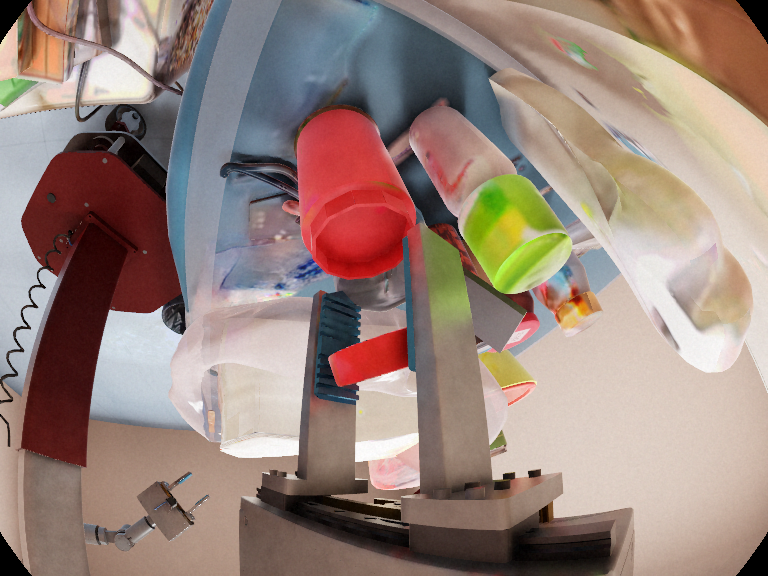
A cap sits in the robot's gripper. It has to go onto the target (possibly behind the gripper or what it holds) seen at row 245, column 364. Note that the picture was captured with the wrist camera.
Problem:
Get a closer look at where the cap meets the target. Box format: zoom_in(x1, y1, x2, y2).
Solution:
zoom_in(220, 190, 520, 490)
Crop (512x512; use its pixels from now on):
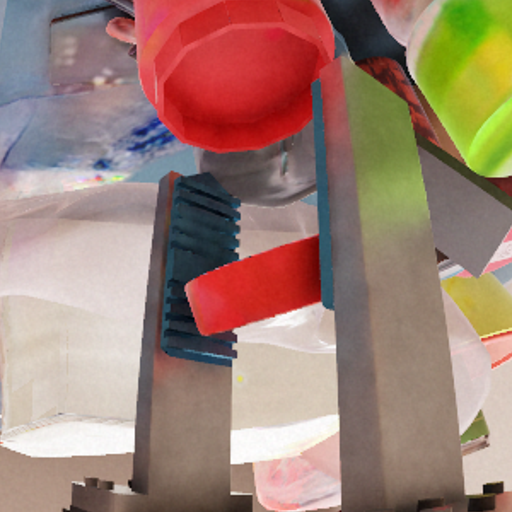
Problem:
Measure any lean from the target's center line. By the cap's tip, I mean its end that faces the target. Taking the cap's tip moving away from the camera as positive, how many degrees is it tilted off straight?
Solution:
-21°
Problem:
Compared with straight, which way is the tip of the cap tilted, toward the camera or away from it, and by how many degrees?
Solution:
Toward the camera, 21°
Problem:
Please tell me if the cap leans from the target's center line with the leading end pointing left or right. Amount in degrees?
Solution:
3° left
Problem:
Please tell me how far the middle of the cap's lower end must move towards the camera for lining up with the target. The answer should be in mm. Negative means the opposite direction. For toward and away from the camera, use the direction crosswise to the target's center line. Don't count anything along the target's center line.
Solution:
19.5
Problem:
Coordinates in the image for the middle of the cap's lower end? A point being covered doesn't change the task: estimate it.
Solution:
(287, 253)
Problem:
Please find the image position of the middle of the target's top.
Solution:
(247, 94)
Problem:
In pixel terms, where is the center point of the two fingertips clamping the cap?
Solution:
(270, 148)
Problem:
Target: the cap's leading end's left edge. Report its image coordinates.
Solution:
(185, 285)
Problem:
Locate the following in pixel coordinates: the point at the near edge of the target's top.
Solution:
(228, 25)
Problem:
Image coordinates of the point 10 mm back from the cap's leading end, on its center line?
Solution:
(301, 296)
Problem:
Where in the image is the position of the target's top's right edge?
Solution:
(335, 71)
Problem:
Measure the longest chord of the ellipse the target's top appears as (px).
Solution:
180
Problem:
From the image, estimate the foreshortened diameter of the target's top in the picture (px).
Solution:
125
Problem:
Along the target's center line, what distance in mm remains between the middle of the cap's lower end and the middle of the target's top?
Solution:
31.1 mm
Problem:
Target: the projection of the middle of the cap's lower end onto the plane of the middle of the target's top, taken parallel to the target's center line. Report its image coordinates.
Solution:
(257, 146)
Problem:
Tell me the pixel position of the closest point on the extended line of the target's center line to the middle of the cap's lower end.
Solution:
(278, 209)
